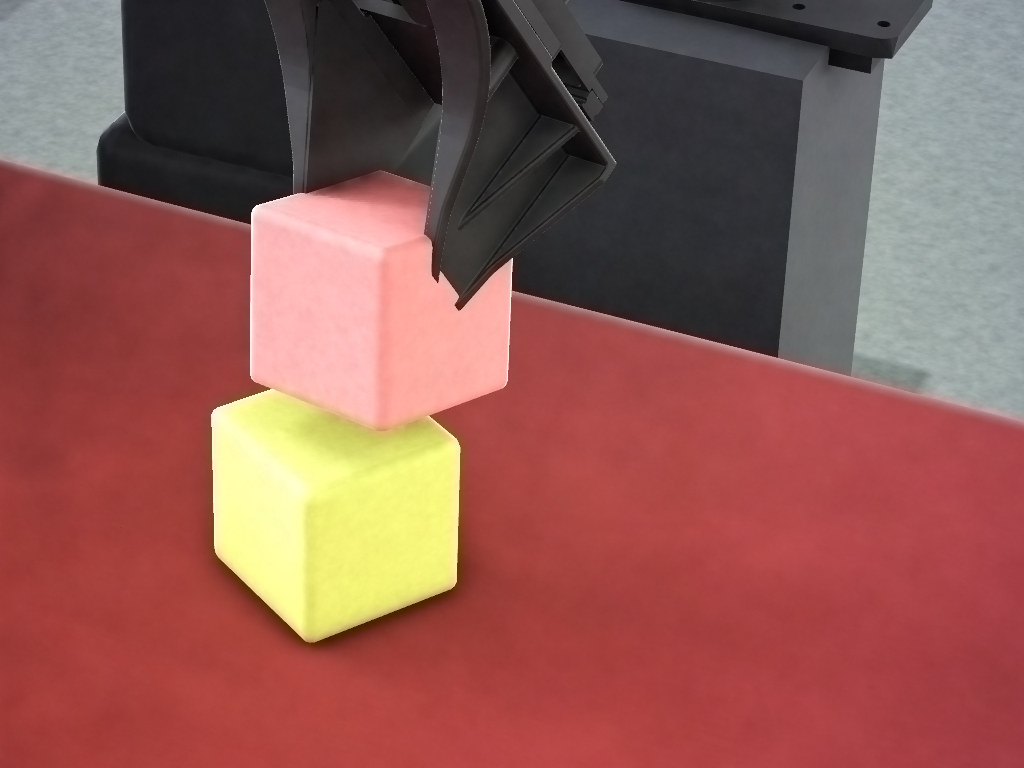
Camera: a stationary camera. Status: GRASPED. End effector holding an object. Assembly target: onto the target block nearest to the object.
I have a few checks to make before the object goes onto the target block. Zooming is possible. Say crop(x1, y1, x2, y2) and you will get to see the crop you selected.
crop(160, 110, 790, 740)
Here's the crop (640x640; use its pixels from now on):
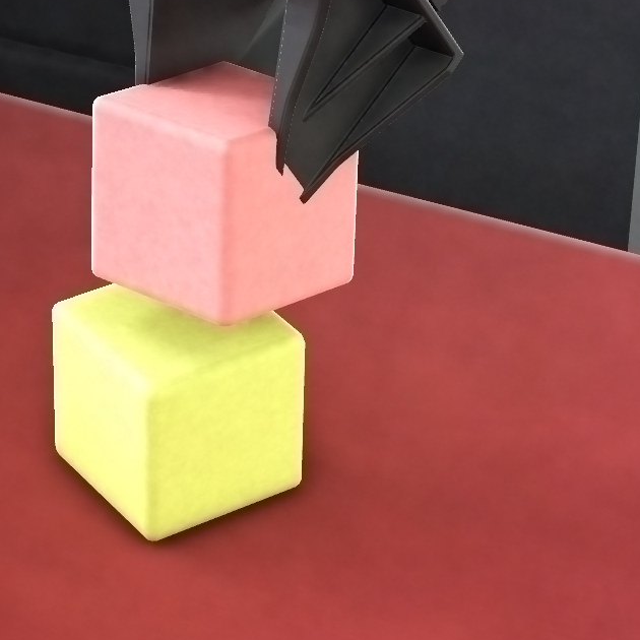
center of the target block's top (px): (177, 318)
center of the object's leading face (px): (222, 280)
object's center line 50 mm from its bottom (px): (226, 132)
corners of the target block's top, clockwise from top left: (51, 302), (203, 250), (305, 335), (150, 391)
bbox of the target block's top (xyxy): [51, 250, 305, 391]
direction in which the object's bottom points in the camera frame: [-0.04, 0.93, 0.37]
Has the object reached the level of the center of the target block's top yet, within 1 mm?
no
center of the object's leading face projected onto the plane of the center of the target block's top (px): (221, 312)
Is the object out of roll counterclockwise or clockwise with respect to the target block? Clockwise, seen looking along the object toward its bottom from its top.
counterclockwise
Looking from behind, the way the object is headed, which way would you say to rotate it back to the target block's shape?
Clockwise.
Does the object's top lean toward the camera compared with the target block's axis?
no
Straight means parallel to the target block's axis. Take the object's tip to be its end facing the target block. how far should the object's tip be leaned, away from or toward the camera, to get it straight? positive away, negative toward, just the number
+11°
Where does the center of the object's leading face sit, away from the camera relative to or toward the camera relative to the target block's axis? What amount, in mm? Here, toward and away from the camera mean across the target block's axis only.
away, 3.9 mm
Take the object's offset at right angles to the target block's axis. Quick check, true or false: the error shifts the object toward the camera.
False
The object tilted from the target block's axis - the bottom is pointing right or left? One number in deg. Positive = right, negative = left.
-1
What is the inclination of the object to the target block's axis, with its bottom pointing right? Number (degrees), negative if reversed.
-1
